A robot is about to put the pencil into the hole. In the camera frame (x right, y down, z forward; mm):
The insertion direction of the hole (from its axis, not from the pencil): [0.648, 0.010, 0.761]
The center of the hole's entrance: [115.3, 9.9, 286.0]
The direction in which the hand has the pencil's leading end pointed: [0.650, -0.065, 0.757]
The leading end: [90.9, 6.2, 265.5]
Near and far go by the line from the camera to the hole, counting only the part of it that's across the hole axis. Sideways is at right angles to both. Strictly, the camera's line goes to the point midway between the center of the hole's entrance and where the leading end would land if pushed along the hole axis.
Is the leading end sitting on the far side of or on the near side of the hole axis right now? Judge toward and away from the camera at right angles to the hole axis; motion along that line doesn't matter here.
far side
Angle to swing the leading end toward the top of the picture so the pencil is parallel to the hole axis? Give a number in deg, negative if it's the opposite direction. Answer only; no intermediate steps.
-4
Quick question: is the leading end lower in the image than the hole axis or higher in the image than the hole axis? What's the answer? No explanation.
higher
